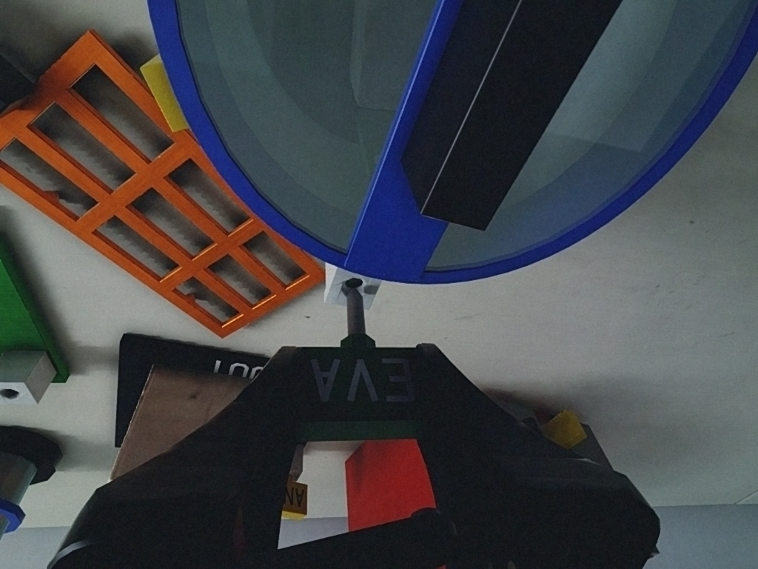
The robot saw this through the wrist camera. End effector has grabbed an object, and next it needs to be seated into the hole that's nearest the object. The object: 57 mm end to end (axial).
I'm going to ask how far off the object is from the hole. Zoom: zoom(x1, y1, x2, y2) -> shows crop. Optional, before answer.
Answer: zoom(300, 270, 400, 370)
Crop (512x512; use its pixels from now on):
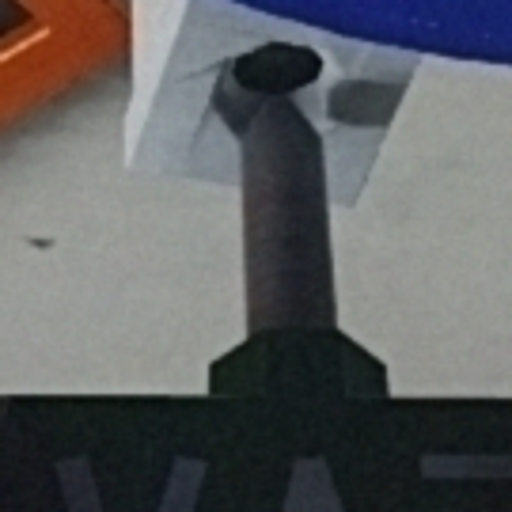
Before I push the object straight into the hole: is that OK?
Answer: Yes. It's lined up and straight, so push it straight in.
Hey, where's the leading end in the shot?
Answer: (278, 103)
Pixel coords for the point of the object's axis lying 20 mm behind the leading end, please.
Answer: (290, 304)
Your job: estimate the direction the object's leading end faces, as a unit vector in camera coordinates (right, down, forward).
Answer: [-0.08, -0.64, 0.76]
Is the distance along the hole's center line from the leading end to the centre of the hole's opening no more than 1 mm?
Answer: yes
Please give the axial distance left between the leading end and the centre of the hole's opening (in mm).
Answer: 0.7
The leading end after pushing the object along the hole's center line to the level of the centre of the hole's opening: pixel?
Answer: (278, 97)
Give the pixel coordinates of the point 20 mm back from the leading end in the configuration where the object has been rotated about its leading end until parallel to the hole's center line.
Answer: (299, 304)
